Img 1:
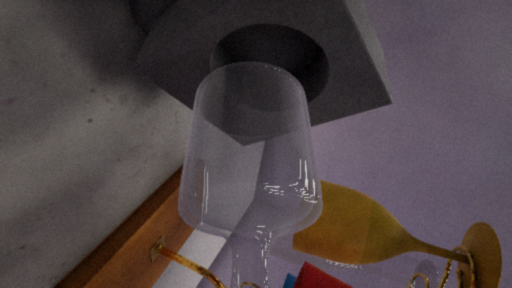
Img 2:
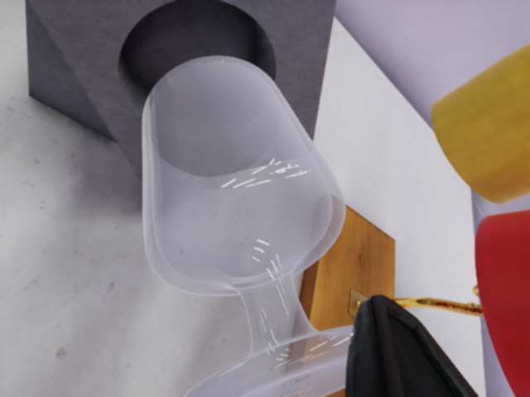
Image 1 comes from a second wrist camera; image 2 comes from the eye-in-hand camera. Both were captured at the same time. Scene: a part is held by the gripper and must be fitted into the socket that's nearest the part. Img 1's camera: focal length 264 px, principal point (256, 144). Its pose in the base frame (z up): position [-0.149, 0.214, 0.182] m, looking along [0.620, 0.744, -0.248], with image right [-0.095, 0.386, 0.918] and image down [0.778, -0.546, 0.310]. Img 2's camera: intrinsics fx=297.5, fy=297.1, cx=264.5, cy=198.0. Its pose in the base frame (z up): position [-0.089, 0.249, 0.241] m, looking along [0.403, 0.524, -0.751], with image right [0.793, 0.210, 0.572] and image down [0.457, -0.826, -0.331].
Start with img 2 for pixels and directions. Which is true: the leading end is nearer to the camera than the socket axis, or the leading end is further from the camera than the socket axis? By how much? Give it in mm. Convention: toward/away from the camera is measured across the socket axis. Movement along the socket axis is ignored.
further, 13 mm
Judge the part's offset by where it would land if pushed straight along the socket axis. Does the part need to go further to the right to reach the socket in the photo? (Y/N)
N
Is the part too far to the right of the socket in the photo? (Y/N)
Y
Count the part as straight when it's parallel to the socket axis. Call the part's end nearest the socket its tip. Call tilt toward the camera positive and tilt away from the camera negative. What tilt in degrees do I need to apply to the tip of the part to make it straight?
+9°
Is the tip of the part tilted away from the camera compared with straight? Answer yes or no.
yes
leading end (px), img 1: (250, 106)
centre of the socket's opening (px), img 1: (268, 75)
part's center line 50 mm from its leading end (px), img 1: (250, 177)
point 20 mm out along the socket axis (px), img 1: (265, 101)
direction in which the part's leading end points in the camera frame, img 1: [-0.01, -0.82, 0.57]
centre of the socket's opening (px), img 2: (203, 83)
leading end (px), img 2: (217, 127)
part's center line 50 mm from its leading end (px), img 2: (240, 200)
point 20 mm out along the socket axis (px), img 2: (211, 110)
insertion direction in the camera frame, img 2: [-0.28, -0.80, 0.53]
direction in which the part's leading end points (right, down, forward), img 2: [-0.27, -0.71, 0.65]
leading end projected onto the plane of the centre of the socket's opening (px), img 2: (210, 104)
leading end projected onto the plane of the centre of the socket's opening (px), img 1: (253, 84)
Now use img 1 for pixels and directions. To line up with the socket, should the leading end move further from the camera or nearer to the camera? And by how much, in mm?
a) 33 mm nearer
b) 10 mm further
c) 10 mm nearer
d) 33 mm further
c
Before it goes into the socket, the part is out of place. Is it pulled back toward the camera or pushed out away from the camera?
Pushed out
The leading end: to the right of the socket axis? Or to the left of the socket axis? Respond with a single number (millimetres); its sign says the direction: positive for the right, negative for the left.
-9
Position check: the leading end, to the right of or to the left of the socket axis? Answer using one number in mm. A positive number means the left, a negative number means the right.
9
